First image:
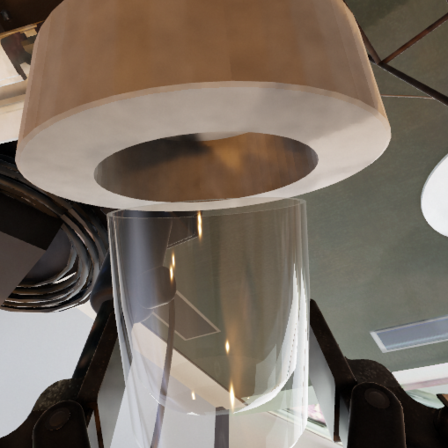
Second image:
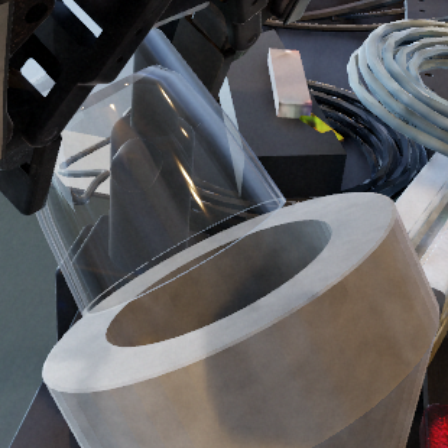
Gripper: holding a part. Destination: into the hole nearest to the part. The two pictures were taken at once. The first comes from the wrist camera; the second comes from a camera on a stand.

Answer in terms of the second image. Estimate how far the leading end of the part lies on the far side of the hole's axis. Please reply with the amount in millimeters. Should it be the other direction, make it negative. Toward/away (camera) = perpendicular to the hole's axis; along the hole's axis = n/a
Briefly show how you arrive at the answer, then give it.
The second image: leading end at (185, 254), hole at (219, 278)
The first image: leading end at (207, 210), hole at (207, 177)
Let g be the gap along the axis, d the offset away from the second image's camera, and s the offset to the right in the second image
s ≈ -6.5 mm
In the second image it looks 12.2 mm out along the axis: 0.96 g + 0.27 d = 12.2
In the first image it looks -1.1 mm across the axis (right is positive): -0.55 d - 0.83 s = -1.1
Solving: g = 9.4 mm, d = 11.8 mm
Answer: +11.8

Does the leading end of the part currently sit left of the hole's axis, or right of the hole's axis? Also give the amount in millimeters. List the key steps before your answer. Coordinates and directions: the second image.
Leading end at (185, 254), hole at (219, 278)
Gap along the axis ≈ 9.5 mm
Pushed straight in, it lands at (197, 279)
Its miss has a component of 19.8 px left
Scale that way ≈ 3.05 px/mm
Offset = 19.8 / 3.05 = 6.5 mm
Answer: Left, 6.5 mm

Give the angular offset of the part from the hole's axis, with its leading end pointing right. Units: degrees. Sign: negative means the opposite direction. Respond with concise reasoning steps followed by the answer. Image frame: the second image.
Leading end at (185, 254)
50 mm back along its center line: (109, 123)
If it were straight, that would be at (117, 119)
The difference has a component of 8.9 px left
At about 3.11 px/mm, that's 8.9 / 3.11 = 2.9 mm
Its back end leans asin(2.9 / 50) = 3° that way, so its leading end points right
Answer: +3

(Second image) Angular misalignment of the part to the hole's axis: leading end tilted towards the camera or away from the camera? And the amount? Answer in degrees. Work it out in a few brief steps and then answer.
If it were straight, the part would be seen about 77° from end-on
It's seen about 83° from end-on
Its back end leans 83 - 77 = 6° away from the camera, so its leading end points towards the camera
Answer: Towards, 6°
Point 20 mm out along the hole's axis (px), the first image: (211, 232)
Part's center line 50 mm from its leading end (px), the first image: (215, 350)
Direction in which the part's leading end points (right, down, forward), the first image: [-0.07, -0.96, 0.26]
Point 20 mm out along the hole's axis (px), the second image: (192, 224)
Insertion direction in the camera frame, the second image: [0.40, 0.89, 0.22]
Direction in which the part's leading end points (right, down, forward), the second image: [0.48, 0.87, 0.12]
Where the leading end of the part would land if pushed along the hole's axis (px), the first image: (205, 187)

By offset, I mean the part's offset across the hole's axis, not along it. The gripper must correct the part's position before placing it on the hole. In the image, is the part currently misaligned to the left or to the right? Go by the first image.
To the left

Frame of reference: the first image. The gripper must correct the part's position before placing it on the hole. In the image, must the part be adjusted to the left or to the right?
To the right

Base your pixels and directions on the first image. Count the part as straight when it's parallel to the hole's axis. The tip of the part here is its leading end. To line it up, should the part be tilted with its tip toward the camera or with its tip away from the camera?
Tilt it 7° with its tip away from the camera.

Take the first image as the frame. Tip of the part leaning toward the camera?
Yes
